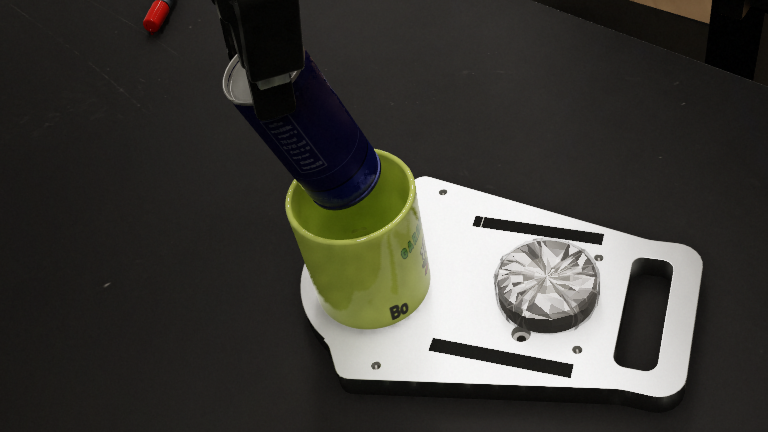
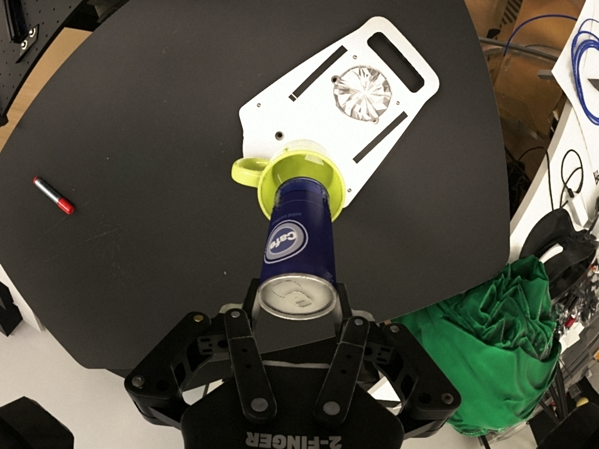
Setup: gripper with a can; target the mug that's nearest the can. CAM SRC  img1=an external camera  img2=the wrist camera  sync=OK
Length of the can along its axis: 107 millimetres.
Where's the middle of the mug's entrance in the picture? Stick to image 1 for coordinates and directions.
[349, 192]
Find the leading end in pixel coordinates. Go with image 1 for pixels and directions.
[345, 177]
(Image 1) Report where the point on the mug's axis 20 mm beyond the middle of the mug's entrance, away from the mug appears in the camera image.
[343, 171]
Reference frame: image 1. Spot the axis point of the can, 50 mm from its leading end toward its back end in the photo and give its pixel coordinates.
[309, 129]
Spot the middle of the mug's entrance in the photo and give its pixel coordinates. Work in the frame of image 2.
[301, 194]
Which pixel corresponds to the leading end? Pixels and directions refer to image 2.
[302, 199]
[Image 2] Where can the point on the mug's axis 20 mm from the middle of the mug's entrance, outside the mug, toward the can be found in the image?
[301, 201]
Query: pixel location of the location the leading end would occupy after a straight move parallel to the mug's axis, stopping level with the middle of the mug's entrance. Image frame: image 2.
[302, 194]
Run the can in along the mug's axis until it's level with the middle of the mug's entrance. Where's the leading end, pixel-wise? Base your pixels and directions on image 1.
[349, 193]
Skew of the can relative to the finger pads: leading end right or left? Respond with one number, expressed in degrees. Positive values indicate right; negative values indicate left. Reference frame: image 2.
0
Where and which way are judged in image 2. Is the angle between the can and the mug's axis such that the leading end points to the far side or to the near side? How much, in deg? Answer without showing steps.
Near side, 16°
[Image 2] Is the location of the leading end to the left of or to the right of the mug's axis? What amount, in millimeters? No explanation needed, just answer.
Right, 1 mm
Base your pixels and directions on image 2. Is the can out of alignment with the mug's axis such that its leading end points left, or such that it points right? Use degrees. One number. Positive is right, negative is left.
0
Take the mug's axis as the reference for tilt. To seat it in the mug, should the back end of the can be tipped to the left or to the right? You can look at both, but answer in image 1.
right
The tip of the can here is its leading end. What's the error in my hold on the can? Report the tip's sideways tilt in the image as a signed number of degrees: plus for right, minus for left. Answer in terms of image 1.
15°
